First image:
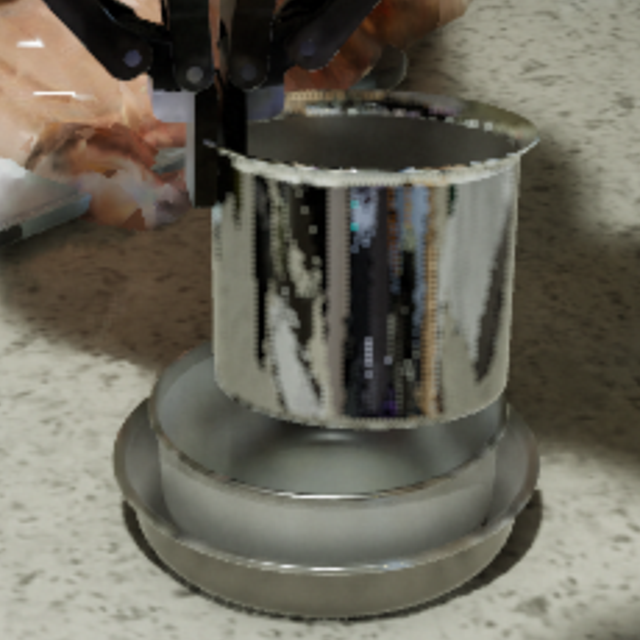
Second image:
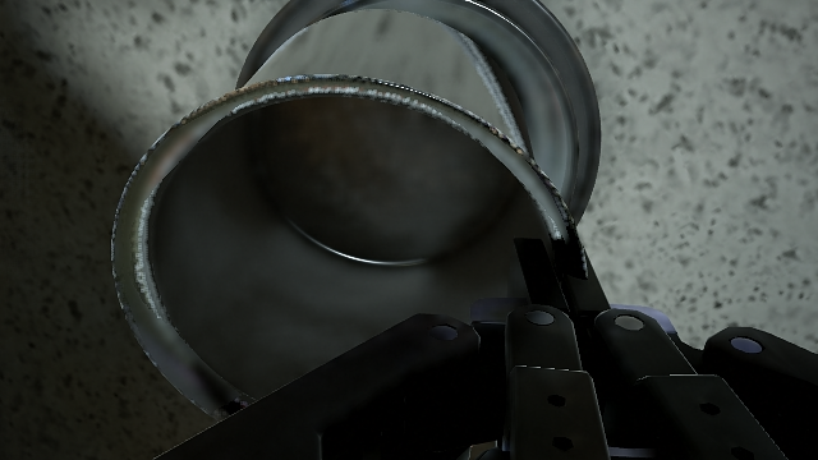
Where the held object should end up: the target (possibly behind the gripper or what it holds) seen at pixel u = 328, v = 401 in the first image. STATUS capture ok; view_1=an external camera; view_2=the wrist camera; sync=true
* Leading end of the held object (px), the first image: (360, 383)
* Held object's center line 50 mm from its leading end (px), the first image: (363, 225)
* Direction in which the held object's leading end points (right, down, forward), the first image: [-0.02, 0.98, 0.21]
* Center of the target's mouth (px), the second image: (411, 164)
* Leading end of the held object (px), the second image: (384, 149)
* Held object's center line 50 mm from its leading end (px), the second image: (364, 231)
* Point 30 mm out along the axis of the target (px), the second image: (409, 191)
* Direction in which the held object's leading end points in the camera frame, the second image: [0.08, -0.52, 0.85]
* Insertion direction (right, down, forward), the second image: [0.03, -0.36, 0.93]
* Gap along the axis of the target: 10 mm
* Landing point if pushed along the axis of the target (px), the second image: (386, 142)
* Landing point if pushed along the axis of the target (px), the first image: (359, 411)
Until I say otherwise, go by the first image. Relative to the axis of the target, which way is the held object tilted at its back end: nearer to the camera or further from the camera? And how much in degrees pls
Further, 11°
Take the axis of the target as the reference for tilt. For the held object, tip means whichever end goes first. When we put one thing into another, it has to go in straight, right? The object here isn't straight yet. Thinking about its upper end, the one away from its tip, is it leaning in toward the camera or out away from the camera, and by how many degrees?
Out away from the camera, 11 degrees.
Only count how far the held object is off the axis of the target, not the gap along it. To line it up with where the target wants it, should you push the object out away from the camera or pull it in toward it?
Push out
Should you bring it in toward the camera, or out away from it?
Out away from it
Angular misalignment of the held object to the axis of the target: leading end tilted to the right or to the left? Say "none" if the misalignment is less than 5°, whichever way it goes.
none
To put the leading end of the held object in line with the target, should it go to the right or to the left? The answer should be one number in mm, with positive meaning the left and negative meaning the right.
10
